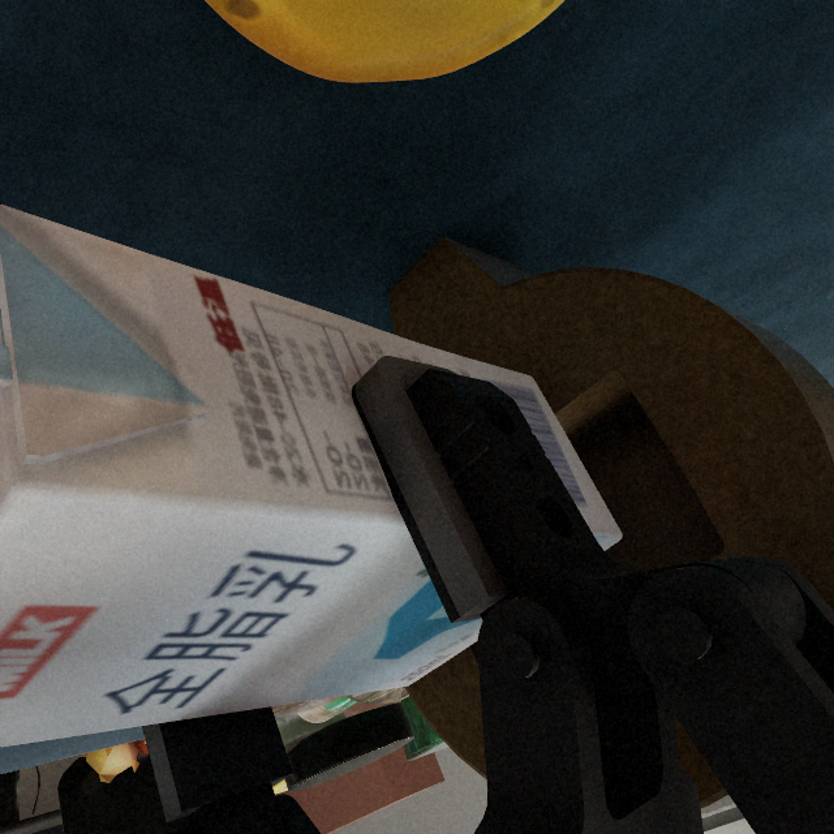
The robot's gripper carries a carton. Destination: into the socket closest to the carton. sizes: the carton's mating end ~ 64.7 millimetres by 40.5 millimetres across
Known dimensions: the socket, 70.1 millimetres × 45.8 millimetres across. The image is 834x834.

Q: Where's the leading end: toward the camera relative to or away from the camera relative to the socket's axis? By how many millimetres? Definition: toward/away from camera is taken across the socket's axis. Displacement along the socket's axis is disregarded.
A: Away, 6.2 mm

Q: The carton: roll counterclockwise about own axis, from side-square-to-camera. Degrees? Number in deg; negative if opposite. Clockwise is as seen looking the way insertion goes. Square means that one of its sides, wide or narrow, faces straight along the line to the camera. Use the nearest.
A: +34

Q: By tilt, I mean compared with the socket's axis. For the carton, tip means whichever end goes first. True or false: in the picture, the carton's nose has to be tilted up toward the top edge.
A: True

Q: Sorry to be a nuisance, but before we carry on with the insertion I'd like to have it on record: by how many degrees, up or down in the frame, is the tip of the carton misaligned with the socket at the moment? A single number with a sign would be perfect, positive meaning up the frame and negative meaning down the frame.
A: -4°

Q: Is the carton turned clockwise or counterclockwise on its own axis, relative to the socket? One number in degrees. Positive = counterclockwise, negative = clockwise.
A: +3

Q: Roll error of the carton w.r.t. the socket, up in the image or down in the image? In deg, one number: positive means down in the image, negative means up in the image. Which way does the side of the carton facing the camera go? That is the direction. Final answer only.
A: -3

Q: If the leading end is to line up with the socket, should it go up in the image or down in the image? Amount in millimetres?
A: Down, 0.6 mm

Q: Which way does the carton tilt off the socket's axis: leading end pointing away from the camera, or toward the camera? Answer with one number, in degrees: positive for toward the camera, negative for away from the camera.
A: +1

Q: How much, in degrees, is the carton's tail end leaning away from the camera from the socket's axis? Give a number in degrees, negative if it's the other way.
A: +1

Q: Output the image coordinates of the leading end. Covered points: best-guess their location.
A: (469, 536)

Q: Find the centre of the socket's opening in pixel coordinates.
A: (548, 533)

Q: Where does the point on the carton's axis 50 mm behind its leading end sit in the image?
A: (284, 524)

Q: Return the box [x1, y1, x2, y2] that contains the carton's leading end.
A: [351, 374, 629, 688]

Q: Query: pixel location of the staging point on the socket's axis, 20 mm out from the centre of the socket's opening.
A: (498, 537)

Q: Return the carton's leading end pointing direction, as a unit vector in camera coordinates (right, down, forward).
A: [0.68, 0.15, 0.72]

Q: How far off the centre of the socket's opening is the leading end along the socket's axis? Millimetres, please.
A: 22.0 mm

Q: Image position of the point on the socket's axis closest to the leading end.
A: (492, 537)

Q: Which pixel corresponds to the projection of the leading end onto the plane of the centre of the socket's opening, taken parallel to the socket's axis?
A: (526, 532)
